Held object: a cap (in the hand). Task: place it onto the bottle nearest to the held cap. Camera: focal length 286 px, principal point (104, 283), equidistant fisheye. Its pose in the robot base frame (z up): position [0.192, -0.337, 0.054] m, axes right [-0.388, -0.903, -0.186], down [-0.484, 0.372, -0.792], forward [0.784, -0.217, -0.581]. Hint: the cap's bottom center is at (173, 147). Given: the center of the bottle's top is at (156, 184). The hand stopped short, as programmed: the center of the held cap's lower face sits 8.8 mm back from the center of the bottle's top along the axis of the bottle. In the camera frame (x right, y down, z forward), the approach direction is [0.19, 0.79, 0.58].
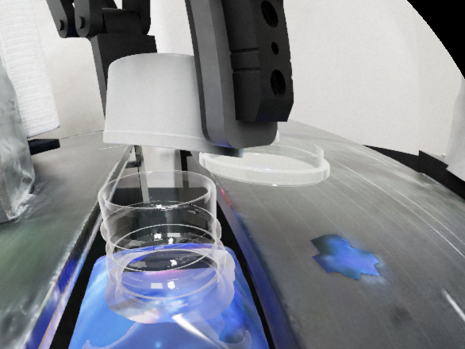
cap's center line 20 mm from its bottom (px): (177, 82)
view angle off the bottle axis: 72 degrees
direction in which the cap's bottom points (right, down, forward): [-0.03, 0.87, 0.49]
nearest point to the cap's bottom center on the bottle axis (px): (152, 154)
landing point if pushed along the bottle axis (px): (176, 175)
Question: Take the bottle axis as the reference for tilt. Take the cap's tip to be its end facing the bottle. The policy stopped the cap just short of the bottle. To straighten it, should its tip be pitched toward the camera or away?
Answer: Its tip should be pitched away from the camera.
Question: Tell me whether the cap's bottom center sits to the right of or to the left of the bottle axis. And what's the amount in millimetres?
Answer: right, 6.1 mm
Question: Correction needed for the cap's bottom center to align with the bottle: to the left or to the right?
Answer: left
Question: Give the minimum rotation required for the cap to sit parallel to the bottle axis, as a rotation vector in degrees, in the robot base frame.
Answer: [-14, -1, 0]
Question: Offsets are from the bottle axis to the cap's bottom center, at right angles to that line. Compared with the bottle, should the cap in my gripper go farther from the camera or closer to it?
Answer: It should go closer to the camera.
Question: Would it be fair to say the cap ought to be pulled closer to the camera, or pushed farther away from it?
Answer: pulled
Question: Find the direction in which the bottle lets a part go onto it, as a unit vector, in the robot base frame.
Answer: [0.00, 0.00, -1.00]
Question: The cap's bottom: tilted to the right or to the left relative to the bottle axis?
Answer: left
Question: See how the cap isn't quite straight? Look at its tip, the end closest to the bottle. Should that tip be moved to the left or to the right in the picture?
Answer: Right
